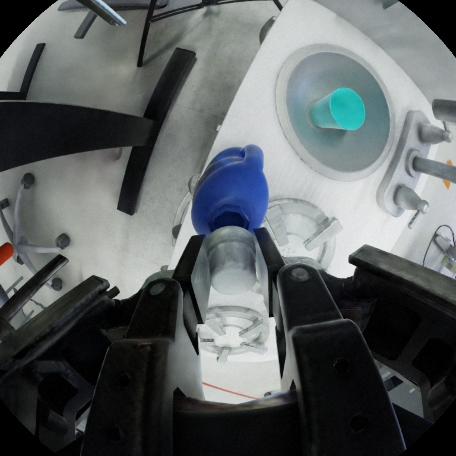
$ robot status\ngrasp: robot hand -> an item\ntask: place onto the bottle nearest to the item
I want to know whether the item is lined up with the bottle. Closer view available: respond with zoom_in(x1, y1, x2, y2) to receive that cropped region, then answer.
zoom_in(170, 180, 300, 310)
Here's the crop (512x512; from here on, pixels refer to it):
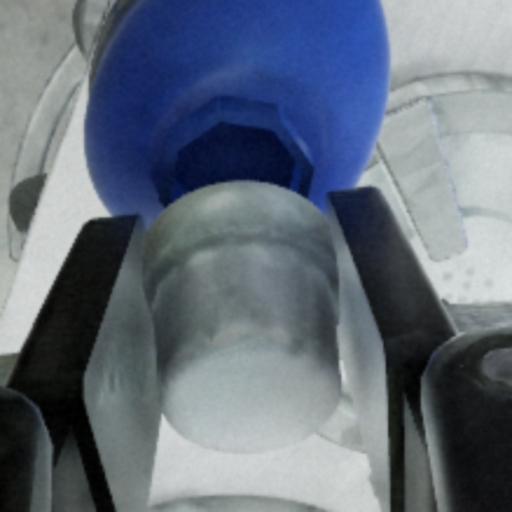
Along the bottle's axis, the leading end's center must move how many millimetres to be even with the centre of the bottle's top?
2.9 mm
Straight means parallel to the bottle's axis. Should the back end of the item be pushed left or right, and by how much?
Left, 2°
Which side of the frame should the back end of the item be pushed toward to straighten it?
Left
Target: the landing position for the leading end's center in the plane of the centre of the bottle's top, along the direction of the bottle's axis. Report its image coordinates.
(239, 248)
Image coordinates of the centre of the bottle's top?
(236, 185)
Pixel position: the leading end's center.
(239, 259)
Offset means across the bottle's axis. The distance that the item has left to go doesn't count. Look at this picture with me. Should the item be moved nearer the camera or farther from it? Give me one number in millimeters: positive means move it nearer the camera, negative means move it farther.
+8.8 mm
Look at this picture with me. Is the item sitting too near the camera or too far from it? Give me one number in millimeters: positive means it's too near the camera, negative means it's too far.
-8.8 mm
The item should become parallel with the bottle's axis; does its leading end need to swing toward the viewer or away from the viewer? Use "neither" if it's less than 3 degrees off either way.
away
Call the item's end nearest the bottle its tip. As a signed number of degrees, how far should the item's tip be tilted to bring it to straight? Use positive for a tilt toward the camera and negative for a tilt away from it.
-10°
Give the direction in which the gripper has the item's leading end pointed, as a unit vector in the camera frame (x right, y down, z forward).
[-0.04, -0.56, 0.82]
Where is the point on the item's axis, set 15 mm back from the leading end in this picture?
(246, 345)
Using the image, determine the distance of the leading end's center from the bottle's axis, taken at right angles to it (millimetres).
8.8
